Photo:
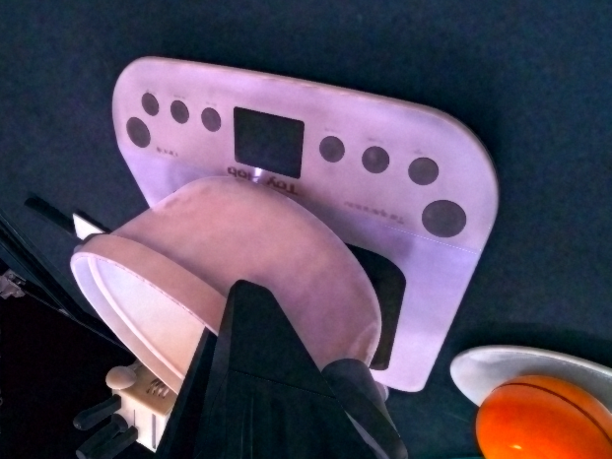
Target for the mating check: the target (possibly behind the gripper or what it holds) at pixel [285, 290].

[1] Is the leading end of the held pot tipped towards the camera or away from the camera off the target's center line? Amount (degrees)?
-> Away, 3°

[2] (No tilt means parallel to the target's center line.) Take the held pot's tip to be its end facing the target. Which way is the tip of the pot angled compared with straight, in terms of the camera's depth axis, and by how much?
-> Away from the camera, 3°

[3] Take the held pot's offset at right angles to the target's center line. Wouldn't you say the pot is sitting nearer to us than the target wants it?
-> Yes

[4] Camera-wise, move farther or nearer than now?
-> Farther

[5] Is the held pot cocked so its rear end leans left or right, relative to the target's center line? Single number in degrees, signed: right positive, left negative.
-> -8

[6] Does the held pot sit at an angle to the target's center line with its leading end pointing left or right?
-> Right

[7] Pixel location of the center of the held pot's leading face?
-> (277, 268)

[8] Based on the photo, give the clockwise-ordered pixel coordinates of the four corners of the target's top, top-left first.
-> (115, 147), (480, 257), (418, 402), (199, 304)

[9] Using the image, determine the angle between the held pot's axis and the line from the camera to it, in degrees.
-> 62°

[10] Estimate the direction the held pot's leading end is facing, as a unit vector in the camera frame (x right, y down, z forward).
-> [0.61, -0.69, 0.40]

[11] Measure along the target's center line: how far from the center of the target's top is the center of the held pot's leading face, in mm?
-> 11.3 mm

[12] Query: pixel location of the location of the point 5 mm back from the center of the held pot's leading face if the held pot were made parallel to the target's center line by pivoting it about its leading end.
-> (271, 277)

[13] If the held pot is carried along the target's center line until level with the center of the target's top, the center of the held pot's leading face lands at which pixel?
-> (289, 248)

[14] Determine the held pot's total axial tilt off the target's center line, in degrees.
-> 8°
